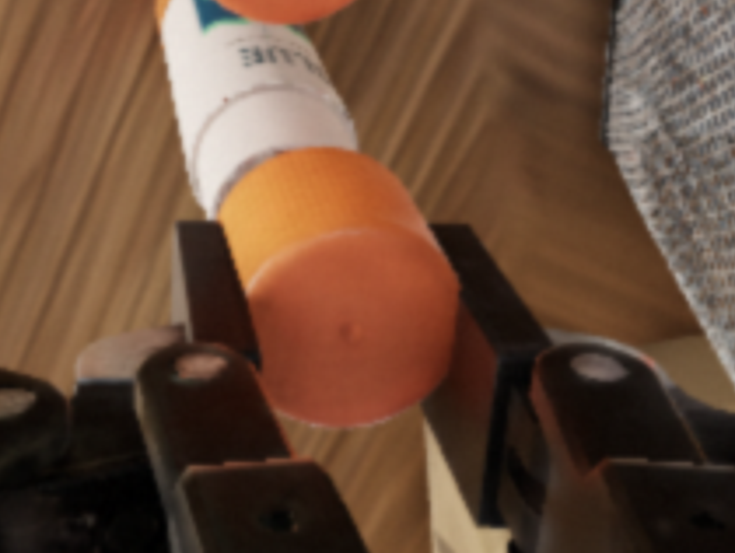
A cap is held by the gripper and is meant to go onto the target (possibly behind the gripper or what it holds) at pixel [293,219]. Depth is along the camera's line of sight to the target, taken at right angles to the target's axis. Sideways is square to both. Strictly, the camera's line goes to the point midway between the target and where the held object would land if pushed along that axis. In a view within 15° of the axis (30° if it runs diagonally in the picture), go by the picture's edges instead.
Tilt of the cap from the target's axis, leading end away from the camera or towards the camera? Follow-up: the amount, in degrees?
3.2° away

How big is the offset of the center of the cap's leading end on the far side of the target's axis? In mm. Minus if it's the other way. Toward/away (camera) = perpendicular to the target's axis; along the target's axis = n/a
-2.4

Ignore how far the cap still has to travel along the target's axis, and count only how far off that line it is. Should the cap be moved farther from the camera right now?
Yes

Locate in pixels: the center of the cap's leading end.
(314, 243)

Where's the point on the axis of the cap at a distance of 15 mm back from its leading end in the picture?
(335, 295)

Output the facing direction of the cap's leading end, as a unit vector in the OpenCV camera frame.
[-0.03, -0.37, 0.93]

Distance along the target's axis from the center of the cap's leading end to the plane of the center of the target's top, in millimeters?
12.6 mm

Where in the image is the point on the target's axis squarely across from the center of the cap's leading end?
(308, 262)

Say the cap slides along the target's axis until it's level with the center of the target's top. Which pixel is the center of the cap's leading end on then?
(299, 201)
